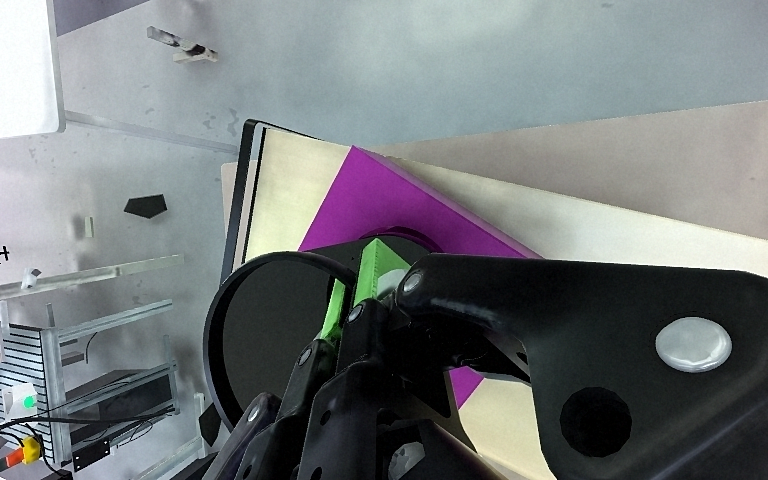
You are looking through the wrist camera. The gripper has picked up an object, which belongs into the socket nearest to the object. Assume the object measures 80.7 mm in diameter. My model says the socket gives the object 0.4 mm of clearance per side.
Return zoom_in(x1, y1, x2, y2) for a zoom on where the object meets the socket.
zoom_in(200, 150, 490, 440)
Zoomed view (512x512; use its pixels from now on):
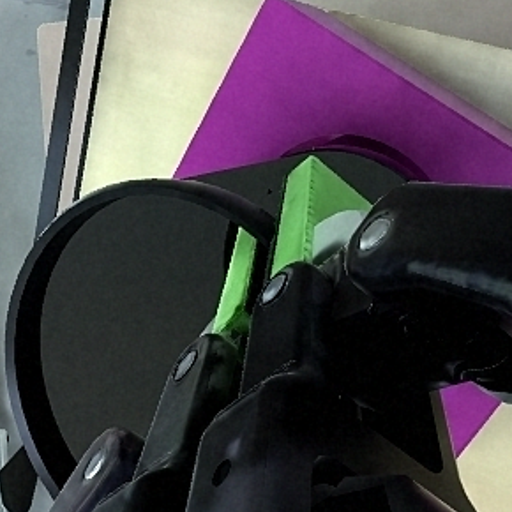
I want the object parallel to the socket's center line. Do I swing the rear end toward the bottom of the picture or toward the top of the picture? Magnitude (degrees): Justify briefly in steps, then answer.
Leading end at (341, 267)
50 mm back along its center line: (272, 313)
If it were straight, that would be at (271, 313)
The difference has a component of 0.4 px toward the top of the picture
At about 3.79 px/mm, that's 0.4 / 3.79 = 0.1 mm
Its rear end leans asin(0.1 / 50) = 0° that way
=> 0 degrees
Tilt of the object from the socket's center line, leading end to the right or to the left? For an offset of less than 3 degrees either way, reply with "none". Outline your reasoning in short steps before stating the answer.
Leading end at (341, 267)
50 mm back along its center line: (272, 313)
If it were straight, that would be at (271, 313)
The difference has a component of 0.9 px to the right
At about 3.5 px/mm, that's 0.9 / 3.5 = 0.3 mm
Its rear end leans asin(0.3 / 50) = 0° that way
=> none
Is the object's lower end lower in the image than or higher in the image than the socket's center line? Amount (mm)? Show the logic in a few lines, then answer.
Leading end at (341, 267), socket at (343, 248)
Gap along the axis ≈ 17.7 mm
Pushed straight in, it lands at (359, 255)
Its miss has a component of 5.6 px toward the bottom of the picture
Scale that way ≈ 2.75 px/mm
Offset = 5.6 / 2.75 = 2.0 mm
=> lower, 2.0 mm
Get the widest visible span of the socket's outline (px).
230 px
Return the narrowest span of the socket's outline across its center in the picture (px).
207 px
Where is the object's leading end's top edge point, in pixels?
(342, 144)
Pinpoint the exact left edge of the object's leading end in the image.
(234, 255)
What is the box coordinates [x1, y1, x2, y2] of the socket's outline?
[243, 134, 457, 358]
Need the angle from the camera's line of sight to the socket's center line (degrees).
24 degrees
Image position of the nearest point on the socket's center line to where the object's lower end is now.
(324, 259)
